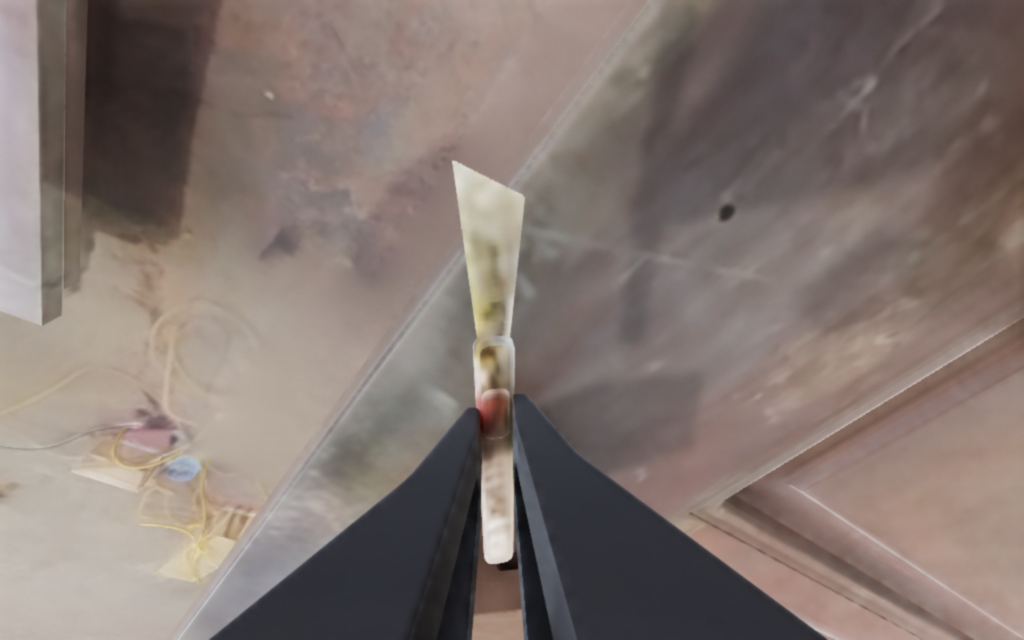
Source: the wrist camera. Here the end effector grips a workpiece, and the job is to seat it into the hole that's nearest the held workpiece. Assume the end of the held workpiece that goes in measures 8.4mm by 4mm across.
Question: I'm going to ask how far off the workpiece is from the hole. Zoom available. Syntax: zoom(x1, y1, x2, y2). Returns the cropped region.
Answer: zoom(400, 440, 600, 640)
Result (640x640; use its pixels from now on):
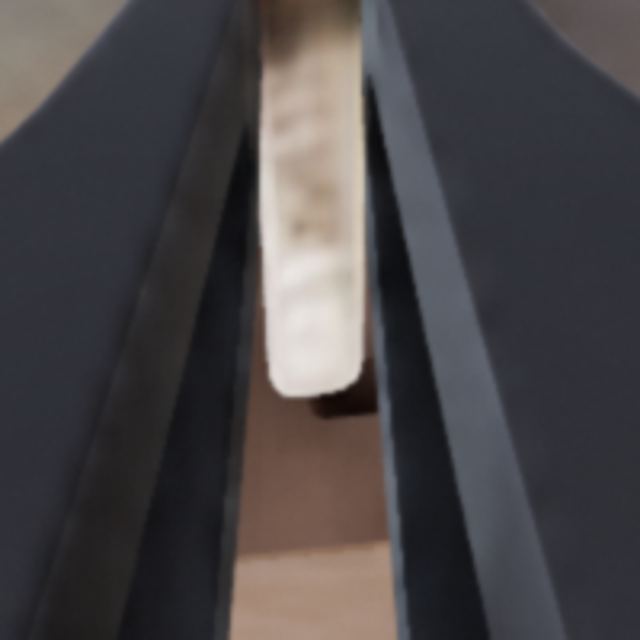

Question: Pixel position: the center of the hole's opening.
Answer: (356, 386)

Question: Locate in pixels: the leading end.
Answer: (315, 378)

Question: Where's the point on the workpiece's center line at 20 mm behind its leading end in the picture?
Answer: (312, 236)

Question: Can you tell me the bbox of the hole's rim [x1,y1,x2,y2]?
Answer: [308, 355, 405, 419]

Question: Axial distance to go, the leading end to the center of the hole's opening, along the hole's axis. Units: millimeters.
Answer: 19.3 mm

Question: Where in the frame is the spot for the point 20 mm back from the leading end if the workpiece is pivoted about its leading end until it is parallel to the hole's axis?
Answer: (279, 249)

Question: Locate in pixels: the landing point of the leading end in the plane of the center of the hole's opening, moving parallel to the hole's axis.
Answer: (344, 482)

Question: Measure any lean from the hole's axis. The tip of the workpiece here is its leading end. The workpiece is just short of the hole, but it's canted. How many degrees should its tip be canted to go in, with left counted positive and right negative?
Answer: -8°

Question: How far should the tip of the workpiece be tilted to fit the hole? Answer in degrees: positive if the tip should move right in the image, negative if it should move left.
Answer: +8°

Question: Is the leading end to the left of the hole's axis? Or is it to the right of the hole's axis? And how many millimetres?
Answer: 3.6 mm left

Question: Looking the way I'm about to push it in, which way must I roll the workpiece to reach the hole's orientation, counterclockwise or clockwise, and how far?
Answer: Clockwise, 7°.

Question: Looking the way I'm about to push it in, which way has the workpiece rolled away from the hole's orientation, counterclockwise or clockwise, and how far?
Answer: Counterclockwise, 7°.

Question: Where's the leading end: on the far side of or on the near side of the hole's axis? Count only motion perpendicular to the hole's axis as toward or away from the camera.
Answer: near side
